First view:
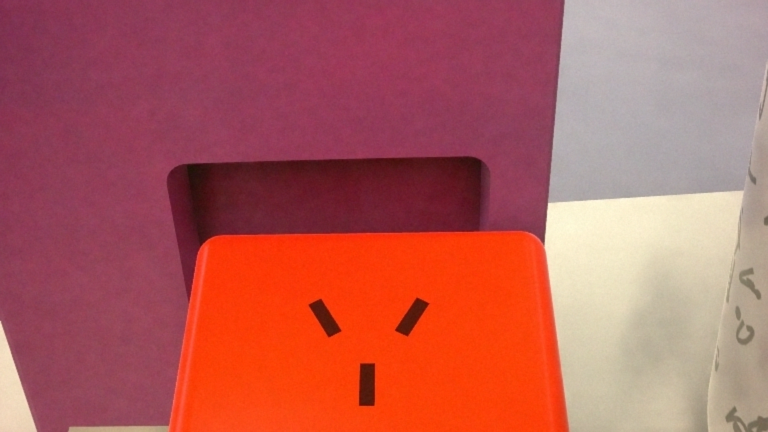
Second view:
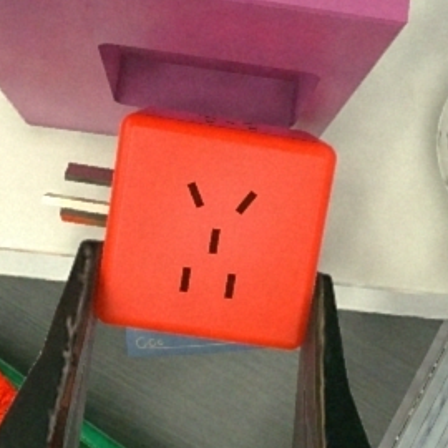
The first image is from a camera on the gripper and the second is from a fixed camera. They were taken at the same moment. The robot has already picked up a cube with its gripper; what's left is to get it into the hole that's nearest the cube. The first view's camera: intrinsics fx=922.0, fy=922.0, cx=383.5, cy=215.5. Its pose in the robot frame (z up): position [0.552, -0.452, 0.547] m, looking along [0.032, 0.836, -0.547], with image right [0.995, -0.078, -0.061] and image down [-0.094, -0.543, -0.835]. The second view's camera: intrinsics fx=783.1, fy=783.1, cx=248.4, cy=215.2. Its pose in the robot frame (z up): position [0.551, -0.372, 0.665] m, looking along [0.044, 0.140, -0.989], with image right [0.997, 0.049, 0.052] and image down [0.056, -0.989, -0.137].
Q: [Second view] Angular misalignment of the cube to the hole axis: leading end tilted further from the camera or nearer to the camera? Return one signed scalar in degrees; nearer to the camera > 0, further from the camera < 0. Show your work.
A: If it were straight, the cube would be seen about 75° from end-on
It's seen about 93° from end-on
Its tail end leans 93 - 75 = 18° further from the camera, so its leading end points nearer to the camera
Answer: 18
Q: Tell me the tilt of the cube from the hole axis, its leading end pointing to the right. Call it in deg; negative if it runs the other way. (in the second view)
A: 1
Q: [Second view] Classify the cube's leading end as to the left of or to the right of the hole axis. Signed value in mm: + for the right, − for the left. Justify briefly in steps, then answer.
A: Leading end at x=230, y=122, hole at x=207, y=91
Gap along the axis ≈ 8.6 mm
Pushed straight in, it lands at x=233, y=95
Its miss has a component of 26.9 px to the right
Scale that way ≈ 3.25 px/mm
Offset = 26.9 / 3.25 = 8.3 mm
Answer: 8.3
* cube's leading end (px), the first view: x=376, y=316
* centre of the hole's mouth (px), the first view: x=336, y=288
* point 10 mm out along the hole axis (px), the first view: x=334, y=319
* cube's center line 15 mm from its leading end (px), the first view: x=375, y=383
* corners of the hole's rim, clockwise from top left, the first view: x=162, y=163, x=492, y=155, x=482, y=393, x=206, y=399
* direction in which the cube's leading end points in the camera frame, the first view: [0.01, -0.78, 0.63]
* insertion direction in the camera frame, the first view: [0.00, -0.55, 0.84]
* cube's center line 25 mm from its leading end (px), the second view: x=217, y=201
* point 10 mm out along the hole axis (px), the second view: x=203, y=122
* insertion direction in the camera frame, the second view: [0.12, -0.98, 0.14]
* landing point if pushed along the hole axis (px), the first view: x=376, y=289
